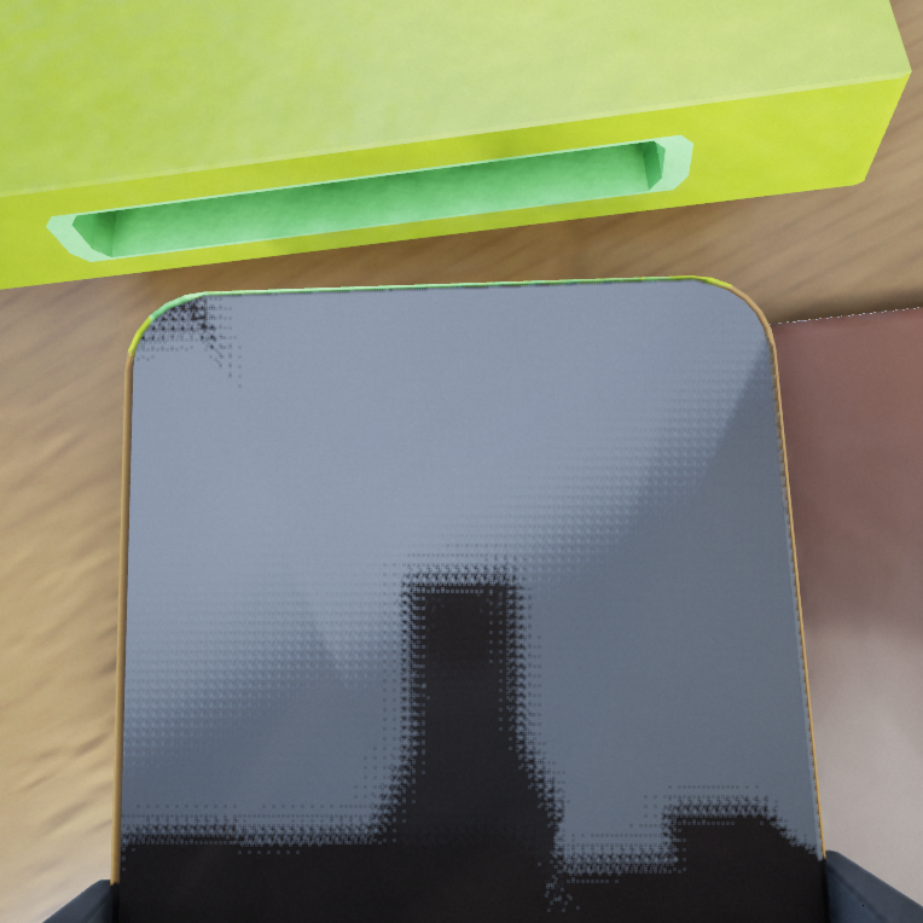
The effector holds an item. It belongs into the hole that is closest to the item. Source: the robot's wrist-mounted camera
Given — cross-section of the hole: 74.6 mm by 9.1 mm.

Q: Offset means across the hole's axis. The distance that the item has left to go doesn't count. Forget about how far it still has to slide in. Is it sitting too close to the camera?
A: Yes
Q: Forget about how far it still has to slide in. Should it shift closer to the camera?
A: No
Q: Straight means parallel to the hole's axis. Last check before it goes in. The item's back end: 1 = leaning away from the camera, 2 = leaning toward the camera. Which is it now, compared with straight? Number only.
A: 1
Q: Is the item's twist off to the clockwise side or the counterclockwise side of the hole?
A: clockwise
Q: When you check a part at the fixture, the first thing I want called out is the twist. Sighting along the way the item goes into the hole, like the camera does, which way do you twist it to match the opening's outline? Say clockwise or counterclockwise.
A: counterclockwise
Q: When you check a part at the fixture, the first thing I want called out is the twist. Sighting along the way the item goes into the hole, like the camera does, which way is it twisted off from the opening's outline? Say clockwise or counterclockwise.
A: clockwise
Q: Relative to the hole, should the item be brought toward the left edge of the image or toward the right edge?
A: It should be brought toward the left edge.
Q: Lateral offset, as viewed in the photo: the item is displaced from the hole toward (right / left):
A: Right
